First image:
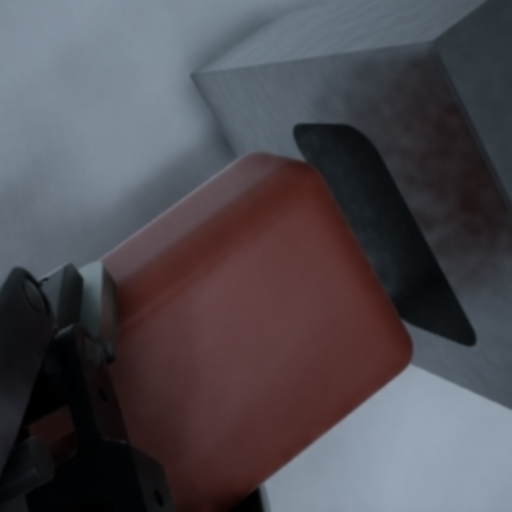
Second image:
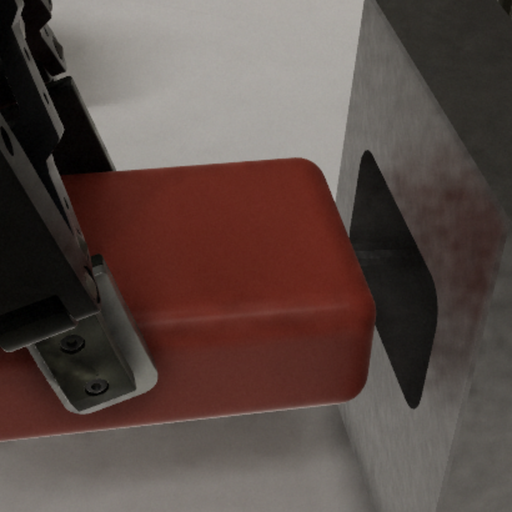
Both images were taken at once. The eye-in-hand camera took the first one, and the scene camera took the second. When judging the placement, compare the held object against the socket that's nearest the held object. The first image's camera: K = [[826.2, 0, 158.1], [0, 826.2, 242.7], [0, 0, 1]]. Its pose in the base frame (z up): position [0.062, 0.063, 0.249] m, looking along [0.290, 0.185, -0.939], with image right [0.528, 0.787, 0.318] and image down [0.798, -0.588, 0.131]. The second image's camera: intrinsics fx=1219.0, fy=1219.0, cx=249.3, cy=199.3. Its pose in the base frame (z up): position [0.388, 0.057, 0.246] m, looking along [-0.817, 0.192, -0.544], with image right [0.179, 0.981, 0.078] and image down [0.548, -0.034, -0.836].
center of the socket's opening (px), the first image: (381, 234)
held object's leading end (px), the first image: (343, 246)
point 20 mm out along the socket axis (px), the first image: (323, 280)
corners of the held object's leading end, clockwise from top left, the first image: (267, 148), (319, 160), (422, 347), (362, 315)
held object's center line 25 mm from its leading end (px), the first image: (267, 304)
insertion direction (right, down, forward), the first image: [0.79, -0.59, 0.18]
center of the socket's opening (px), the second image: (388, 273)
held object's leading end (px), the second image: (345, 272)
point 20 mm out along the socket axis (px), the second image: (311, 276)
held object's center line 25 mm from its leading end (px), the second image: (248, 281)
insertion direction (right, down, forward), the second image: [0.98, -0.03, 0.19]
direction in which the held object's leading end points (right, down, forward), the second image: [0.98, -0.08, 0.17]
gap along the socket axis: 10.1 mm
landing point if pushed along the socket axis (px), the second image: (384, 270)
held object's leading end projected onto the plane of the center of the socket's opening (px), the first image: (372, 223)
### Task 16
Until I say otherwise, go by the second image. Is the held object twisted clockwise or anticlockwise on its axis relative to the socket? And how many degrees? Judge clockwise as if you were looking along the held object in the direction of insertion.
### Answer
3° clockwise
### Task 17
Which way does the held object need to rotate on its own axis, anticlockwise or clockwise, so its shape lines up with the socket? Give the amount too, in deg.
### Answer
3° anticlockwise
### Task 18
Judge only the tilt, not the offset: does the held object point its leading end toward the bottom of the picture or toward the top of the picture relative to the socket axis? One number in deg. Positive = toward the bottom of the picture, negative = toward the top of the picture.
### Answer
-3
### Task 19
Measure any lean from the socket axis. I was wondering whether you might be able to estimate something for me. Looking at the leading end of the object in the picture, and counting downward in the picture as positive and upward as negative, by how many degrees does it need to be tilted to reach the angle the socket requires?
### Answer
+3°
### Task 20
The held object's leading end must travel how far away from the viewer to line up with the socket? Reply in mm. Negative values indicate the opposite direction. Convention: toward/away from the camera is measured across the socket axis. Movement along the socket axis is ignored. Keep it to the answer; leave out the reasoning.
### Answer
-3.6
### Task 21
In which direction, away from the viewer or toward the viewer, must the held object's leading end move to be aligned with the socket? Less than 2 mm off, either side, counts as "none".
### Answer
toward
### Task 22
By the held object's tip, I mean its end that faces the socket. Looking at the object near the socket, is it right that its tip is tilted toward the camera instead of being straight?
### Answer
Yes
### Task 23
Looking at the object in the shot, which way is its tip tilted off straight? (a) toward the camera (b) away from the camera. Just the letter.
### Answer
a
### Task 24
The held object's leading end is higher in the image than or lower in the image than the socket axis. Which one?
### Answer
higher
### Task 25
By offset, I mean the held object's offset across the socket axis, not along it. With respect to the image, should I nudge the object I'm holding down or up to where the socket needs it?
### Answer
down
